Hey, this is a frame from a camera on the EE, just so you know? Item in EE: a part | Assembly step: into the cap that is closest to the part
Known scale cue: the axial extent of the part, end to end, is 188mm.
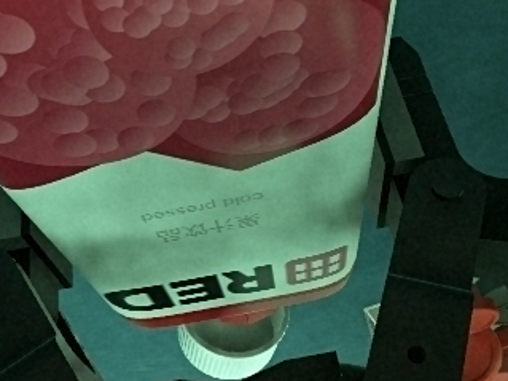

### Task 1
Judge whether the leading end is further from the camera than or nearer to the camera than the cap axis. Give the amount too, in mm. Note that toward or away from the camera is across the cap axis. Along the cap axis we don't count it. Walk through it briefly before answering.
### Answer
Leading end at (240, 275), cap at (234, 305)
Gap along the axis ≈ 18.1 mm
Pushed straight in, it lands at (233, 301)
Its miss has a component of 3.6 px further from the camera
Scale that way ≈ 2.56 px/mm
Offset = 3.6 / 2.56 = 1.4 mm
=> further, 1.4 mm

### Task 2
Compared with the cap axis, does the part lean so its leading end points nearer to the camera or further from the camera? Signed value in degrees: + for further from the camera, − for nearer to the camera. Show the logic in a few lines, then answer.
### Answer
Leading end at (240, 275)
50 mm back along its center line: (220, 205)
If it were straight, that would be at (267, 178)
The difference has a component of 33.1 px nearer to the camera
At about 3.08 px/mm, that's 33.1 / 3.08 = 10.7 mm
Its rear end leans asin(10.7 / 50) = 12° that way, so its leading end points further from the camera
=> 12

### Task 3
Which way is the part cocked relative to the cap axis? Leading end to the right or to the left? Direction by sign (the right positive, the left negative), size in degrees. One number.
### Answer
11

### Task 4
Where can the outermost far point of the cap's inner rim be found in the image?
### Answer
(246, 263)

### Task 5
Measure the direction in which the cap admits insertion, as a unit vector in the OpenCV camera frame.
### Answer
[-0.12, 0.54, 0.83]

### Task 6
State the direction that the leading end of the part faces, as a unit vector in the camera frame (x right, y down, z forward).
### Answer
[0.13, 0.40, 0.91]

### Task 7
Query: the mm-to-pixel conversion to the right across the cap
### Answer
2.9
